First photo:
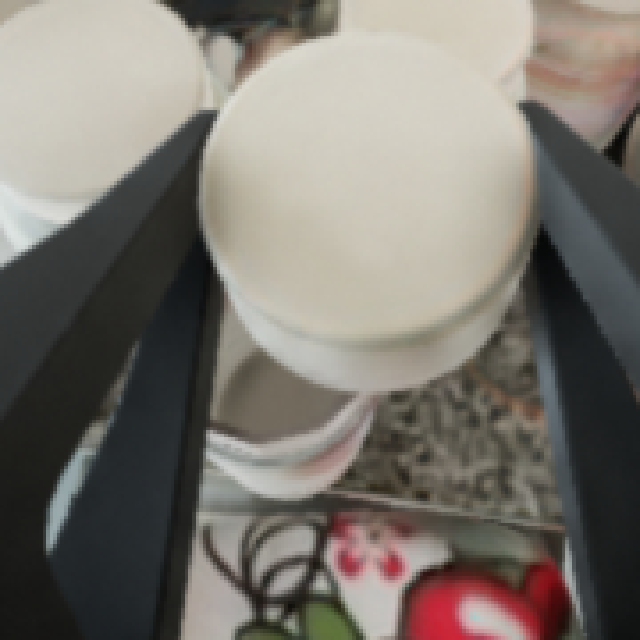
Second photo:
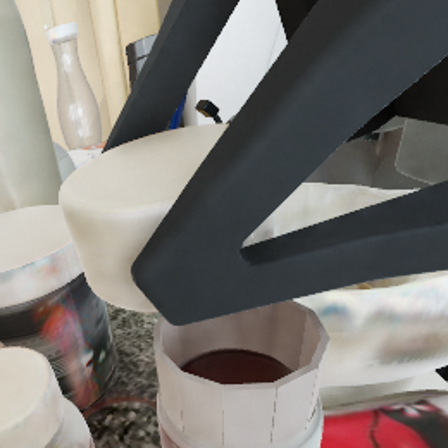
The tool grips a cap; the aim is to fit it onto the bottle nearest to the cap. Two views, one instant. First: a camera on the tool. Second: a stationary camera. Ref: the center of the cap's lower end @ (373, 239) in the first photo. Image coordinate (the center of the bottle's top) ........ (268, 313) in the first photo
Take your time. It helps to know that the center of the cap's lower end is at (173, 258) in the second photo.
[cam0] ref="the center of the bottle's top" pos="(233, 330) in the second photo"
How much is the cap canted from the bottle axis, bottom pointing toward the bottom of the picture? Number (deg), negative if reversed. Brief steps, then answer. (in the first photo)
Bottom at (373, 239)
20 mm back along its center line: (370, 176)
If it were straight, that would be at (381, 188)
The difference has a component of 11.4 px toward the top of the picture
At about 8.25 px/mm, that's 11.4 / 8.25 = 1.4 mm
Its top leans asin(1.4 / 20) = 4° that way, so its bottom points toward the bottom of the picture
=> 4
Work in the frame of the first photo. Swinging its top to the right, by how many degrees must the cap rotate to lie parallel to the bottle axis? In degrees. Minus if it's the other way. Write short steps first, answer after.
Bottom at (373, 239)
20 mm back along its center line: (370, 176)
If it were straight, that would be at (381, 188)
The difference has a component of 10.7 px to the left
At about 8.67 px/mm, that's 10.7 / 8.67 = 1.2 mm
Its top leans asin(1.2 / 20) = 3° that way, so its bottom points to the right
=> 3
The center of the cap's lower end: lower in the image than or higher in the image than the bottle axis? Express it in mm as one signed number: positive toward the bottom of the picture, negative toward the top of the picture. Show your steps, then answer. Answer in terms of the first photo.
Bottom at (373, 239), bottle at (268, 313)
Gap along the axis ≈ 12.9 mm
Pushed straight on, it lands at (368, 265)
Its miss has a component of 49.9 px toward the top of the picture
Scale that way ≈ 6.99 px/mm
Offset = 49.9 / 6.99 = 7.1 mm
=> -7.1
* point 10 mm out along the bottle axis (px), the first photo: (264, 296)
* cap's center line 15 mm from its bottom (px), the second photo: (163, 194)
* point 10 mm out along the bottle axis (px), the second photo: (234, 291)
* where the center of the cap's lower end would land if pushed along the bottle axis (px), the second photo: (177, 305)
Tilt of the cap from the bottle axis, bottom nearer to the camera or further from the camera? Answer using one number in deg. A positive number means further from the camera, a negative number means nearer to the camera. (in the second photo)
5
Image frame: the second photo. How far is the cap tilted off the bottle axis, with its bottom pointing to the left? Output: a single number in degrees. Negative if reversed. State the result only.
-2
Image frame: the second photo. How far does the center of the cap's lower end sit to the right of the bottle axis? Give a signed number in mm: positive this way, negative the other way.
-11.8
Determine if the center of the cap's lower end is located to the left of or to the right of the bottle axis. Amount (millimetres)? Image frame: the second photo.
11.8 mm left
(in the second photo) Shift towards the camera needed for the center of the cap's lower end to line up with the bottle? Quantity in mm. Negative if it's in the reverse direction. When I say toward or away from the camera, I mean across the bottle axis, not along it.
10.7
